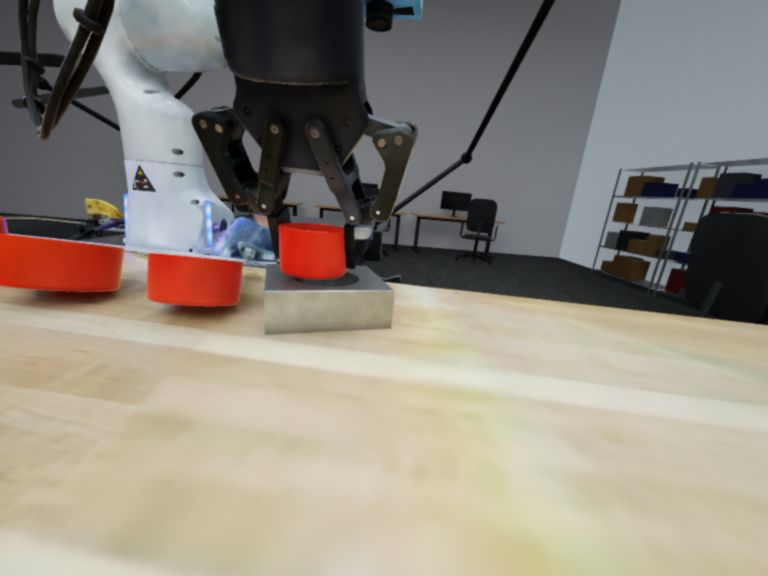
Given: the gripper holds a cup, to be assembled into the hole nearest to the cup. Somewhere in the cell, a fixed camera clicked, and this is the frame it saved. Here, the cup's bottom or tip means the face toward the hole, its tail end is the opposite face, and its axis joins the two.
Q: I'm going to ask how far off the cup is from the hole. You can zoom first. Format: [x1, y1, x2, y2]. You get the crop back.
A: [210, 200, 380, 370]
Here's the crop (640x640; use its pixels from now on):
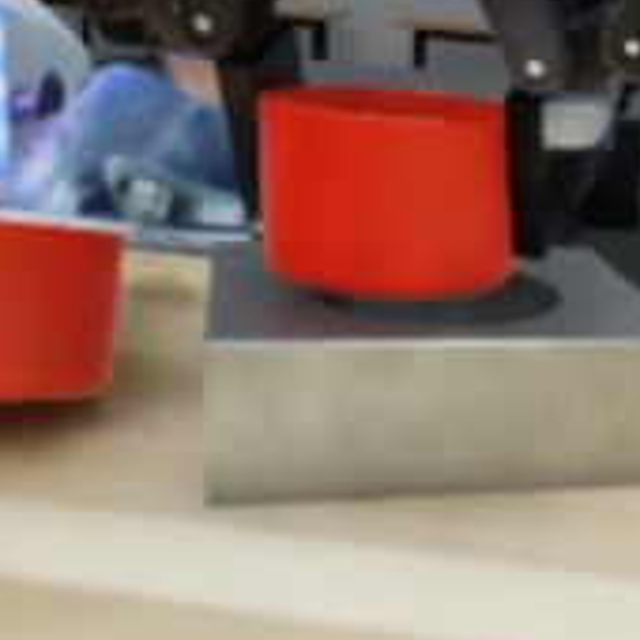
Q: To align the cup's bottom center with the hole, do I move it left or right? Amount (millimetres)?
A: right, 9.8 mm
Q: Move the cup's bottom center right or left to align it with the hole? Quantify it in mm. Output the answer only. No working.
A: right, 9.8 mm
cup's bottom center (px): (390, 271)
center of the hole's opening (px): (437, 290)
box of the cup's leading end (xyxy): [266, 245, 509, 302]
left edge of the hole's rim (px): (307, 284)
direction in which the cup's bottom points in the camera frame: [-0.10, 0.96, 0.27]
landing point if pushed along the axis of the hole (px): (389, 287)
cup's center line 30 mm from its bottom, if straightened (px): (395, 127)
